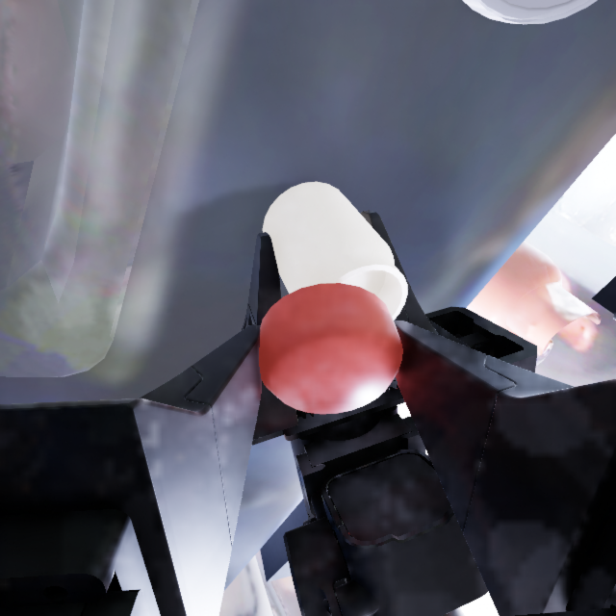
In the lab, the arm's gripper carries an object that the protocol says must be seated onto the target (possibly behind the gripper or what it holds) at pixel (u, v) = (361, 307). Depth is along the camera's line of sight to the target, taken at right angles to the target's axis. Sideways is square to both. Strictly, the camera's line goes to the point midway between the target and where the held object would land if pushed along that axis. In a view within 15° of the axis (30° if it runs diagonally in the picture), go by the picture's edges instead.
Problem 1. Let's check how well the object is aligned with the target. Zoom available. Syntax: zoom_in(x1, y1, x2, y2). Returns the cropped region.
zoom_in(160, 210, 460, 510)
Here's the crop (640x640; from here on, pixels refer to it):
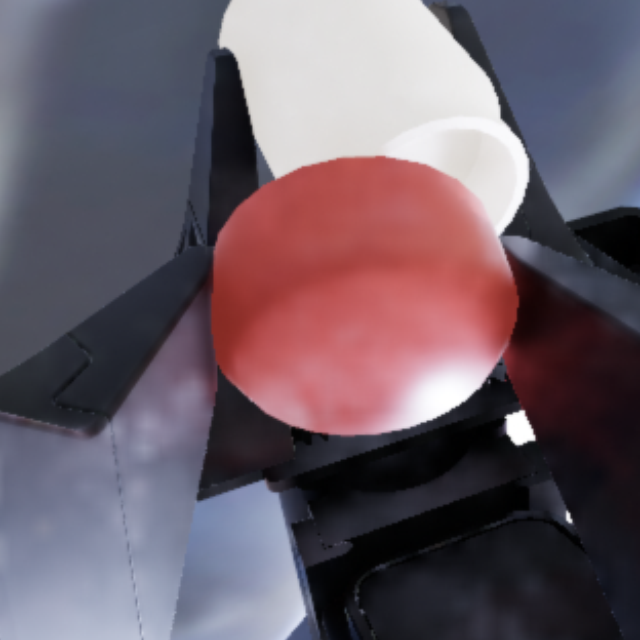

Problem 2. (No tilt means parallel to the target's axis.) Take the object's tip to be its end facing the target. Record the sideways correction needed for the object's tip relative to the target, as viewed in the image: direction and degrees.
Left, 13°

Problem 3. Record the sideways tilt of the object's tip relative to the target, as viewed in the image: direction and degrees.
Right, 13°

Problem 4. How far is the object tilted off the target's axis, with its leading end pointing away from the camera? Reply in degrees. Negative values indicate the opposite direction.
6

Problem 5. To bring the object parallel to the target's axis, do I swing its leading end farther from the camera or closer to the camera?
closer

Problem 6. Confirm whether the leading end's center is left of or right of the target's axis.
left

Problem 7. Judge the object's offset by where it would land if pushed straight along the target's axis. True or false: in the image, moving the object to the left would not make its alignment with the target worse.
False
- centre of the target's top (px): (430, 208)
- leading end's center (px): (355, 269)
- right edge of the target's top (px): (527, 153)
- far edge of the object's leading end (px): (403, 347)
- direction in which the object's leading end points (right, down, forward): [-0.07, -0.66, 0.75]
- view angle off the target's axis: 49°
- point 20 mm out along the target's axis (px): (492, 300)
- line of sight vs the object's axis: 47°
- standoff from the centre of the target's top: 6.9 mm
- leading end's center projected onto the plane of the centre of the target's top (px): (339, 238)
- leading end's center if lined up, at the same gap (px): (450, 237)
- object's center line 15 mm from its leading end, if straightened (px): (394, 346)
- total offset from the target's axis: 15.3 mm
